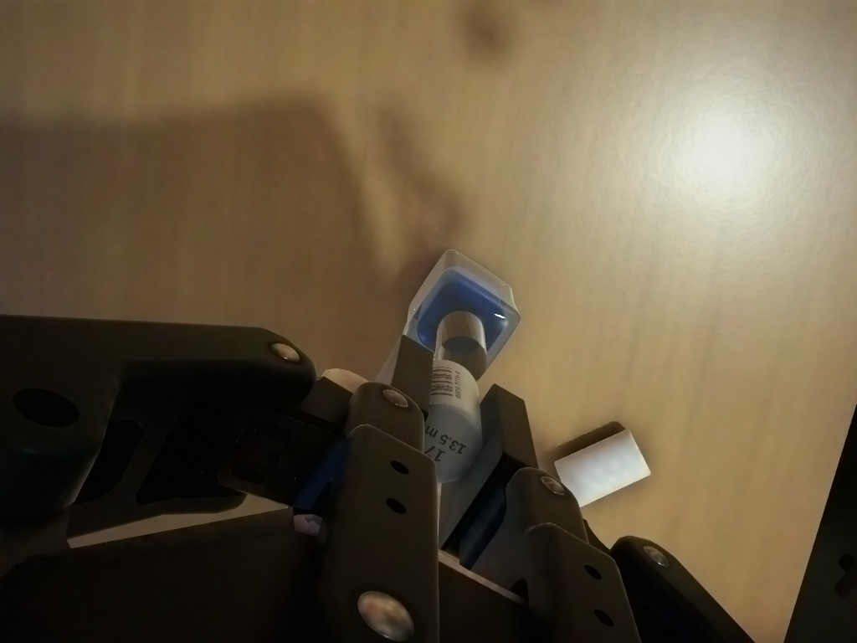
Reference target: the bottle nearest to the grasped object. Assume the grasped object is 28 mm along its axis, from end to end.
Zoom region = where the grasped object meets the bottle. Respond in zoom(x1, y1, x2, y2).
zoom(340, 310, 520, 490)
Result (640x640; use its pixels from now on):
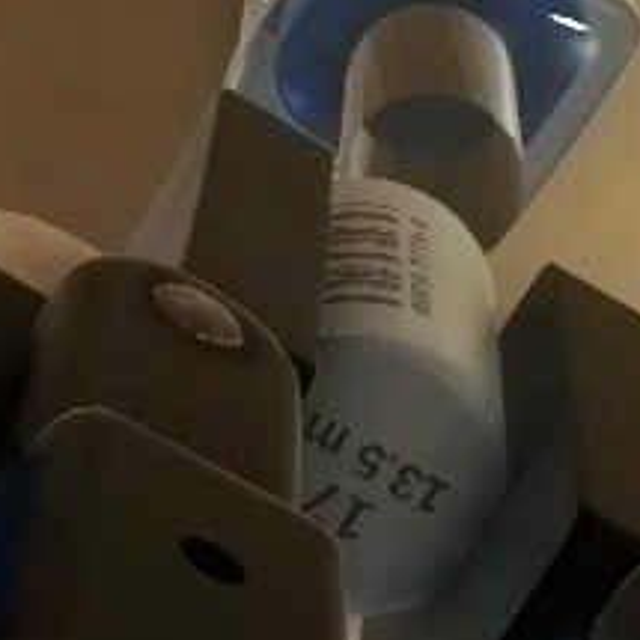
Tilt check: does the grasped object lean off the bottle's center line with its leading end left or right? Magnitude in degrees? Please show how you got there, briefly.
Leading end at (359, 305)
20 mm back along its center line: (355, 426)
If it were straight, that would be at (351, 431)
The difference has a component of 4.4 px right
At about 17.72 px/mm, that's 4.4 / 17.72 = 0.2 mm
Its back end leans asin(0.2 / 20) = 1° that way, so its leading end points left
Final answer: Left, 1°
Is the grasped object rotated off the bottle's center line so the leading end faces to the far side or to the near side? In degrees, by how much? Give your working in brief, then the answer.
If it were straight, the grasped object would be seen about 21° from end-on
It's seen about 20° from end-on
Its back end leans 21 - 20 = 1° to the near side, so its leading end points to the far side
Final answer: Far side, 1°
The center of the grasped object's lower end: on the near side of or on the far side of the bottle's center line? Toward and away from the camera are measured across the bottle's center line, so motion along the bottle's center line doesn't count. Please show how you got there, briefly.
Leading end at (359, 305), bottle at (431, 181)
Gap along the axis ≈ 19.6 mm
Pushed straight on, it lands at (365, 206)
Its miss has a component of 26.6 px to the far side
Scale that way ≈ 13.5 px/mm
Offset = 26.6 / 13.5 = 2.0 mm
Final answer: Far side
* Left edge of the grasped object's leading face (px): (224, 301)
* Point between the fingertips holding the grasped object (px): (349, 352)
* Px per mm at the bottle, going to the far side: 13.5
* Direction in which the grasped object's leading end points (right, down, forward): [0.03, -0.25, 0.97]
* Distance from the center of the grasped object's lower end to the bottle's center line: 5.0 mm
